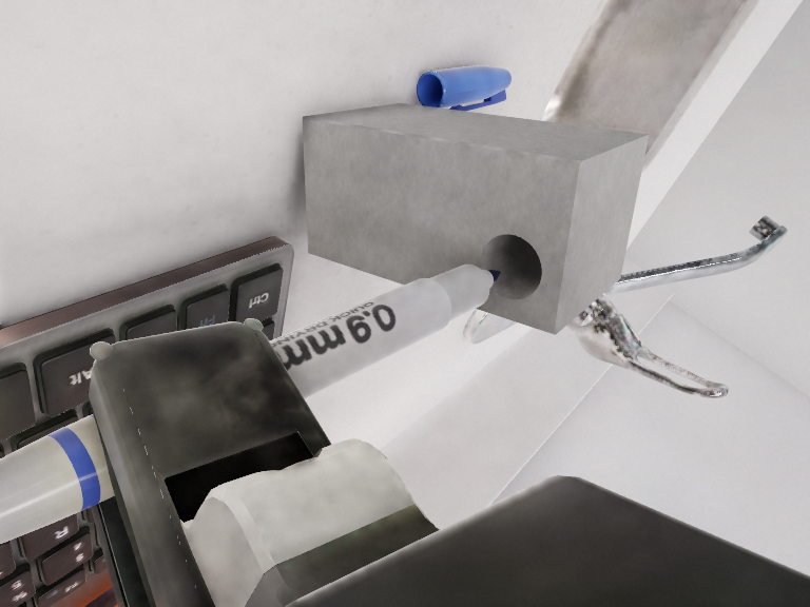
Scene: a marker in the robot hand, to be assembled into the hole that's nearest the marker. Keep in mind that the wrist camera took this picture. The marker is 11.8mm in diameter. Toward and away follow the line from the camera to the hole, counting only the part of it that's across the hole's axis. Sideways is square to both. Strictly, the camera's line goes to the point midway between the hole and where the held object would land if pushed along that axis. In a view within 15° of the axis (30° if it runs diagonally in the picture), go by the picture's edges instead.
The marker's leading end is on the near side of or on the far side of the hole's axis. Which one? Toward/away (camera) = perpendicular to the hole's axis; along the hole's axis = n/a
far side
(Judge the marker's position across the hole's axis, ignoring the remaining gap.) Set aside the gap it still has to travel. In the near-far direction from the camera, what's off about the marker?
It's too far from the camera.
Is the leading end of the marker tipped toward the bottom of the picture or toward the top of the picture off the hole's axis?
down
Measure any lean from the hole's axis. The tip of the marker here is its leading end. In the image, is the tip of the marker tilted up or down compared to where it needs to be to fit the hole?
down
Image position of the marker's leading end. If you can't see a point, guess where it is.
x=499, y=272
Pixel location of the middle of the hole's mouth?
x=510, y=267
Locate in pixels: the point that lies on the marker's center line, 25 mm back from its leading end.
x=442, y=298
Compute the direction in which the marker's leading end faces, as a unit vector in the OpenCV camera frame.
[0.62, -0.27, 0.74]
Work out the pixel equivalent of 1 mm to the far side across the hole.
3.4
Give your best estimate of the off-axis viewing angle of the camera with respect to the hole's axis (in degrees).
33.1
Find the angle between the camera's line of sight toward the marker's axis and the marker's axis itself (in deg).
33.0
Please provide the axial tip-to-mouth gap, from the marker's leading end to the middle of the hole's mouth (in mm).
2.7
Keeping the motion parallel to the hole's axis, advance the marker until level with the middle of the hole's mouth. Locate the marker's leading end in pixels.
x=504, y=269
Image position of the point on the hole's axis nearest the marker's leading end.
x=505, y=270
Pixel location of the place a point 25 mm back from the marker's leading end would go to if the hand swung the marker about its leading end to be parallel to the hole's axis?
x=443, y=305
